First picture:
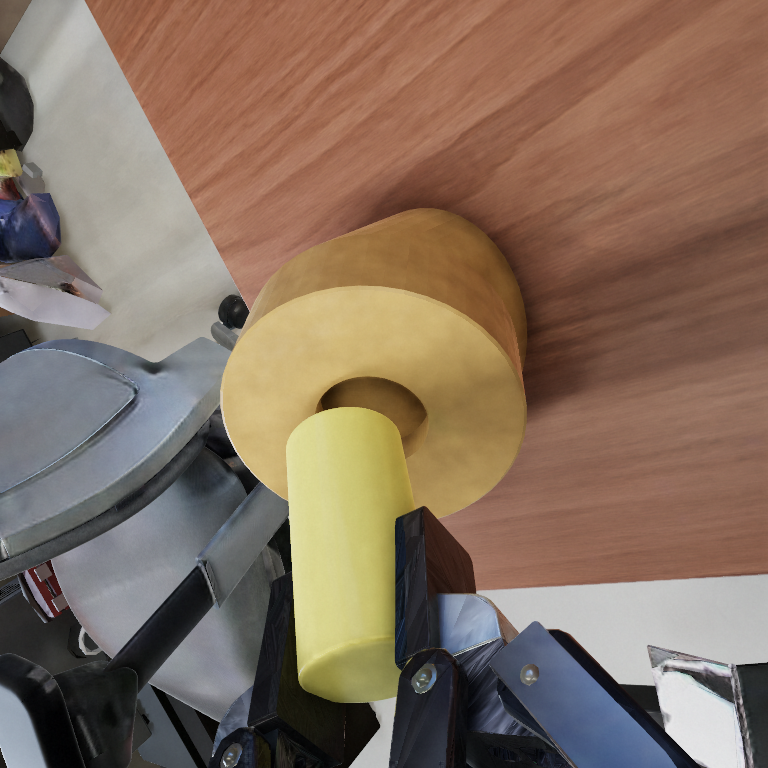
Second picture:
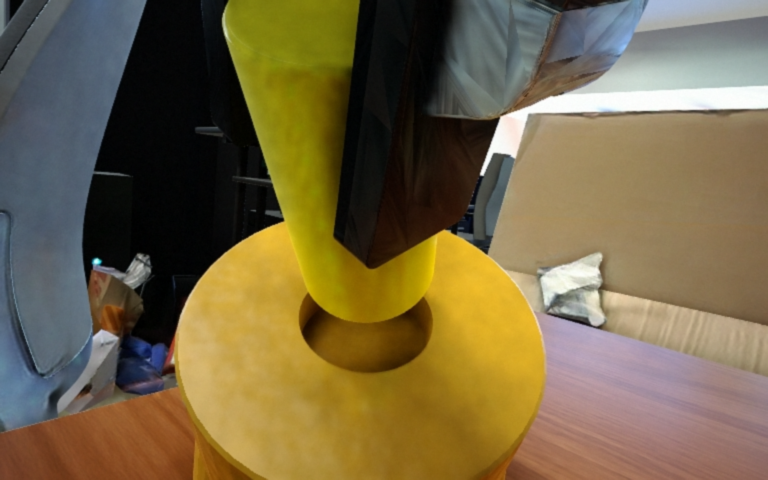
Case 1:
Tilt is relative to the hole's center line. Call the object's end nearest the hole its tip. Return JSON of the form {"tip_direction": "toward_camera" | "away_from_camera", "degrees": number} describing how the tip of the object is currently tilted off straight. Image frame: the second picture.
{"tip_direction": "away_from_camera", "degrees": 14}
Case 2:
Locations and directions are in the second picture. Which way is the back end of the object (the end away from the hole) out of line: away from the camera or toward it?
Toward it
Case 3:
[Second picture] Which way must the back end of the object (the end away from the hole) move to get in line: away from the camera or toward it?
Away from the camera
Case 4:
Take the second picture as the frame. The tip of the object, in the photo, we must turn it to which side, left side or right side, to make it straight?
left
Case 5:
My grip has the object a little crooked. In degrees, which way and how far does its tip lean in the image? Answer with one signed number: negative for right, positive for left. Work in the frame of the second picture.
-6°
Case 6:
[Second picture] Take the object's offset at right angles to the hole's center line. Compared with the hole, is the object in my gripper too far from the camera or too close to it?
It's too far from the camera.
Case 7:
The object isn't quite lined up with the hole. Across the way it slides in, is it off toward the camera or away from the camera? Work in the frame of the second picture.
away
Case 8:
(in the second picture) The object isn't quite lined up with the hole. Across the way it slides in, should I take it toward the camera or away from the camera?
toward
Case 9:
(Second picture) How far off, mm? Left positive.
0.8 mm
